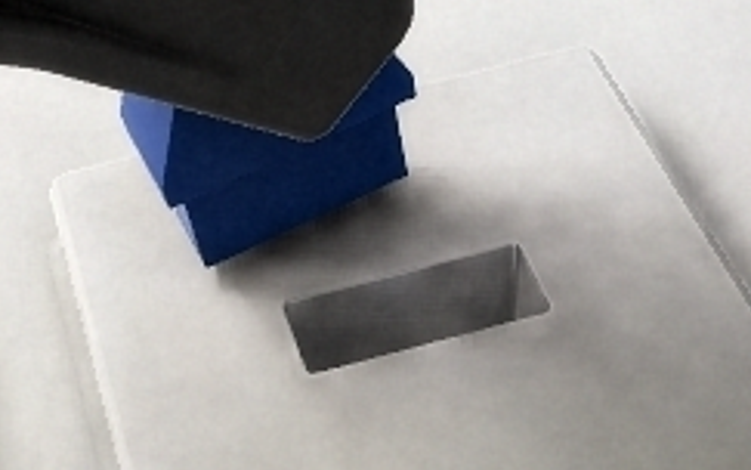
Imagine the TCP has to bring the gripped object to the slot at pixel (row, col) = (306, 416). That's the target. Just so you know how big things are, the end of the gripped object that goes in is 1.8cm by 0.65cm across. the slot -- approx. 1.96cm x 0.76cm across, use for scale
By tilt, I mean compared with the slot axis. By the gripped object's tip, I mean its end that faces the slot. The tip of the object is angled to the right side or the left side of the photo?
It is angled to the right side.

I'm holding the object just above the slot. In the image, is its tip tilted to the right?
Yes

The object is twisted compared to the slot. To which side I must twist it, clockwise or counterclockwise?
Clockwise

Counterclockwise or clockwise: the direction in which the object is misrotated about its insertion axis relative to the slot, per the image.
counterclockwise

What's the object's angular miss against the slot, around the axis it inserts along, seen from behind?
8 degrees counterclockwise

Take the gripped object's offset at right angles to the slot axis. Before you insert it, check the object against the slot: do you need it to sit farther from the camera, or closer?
Closer

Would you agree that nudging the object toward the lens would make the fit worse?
No

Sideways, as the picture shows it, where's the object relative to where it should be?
Too far left

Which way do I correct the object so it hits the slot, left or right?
right

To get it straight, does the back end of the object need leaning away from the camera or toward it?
Away from the camera

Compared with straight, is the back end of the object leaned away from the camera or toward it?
Toward the camera

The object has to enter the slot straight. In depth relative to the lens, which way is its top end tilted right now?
Toward the lens
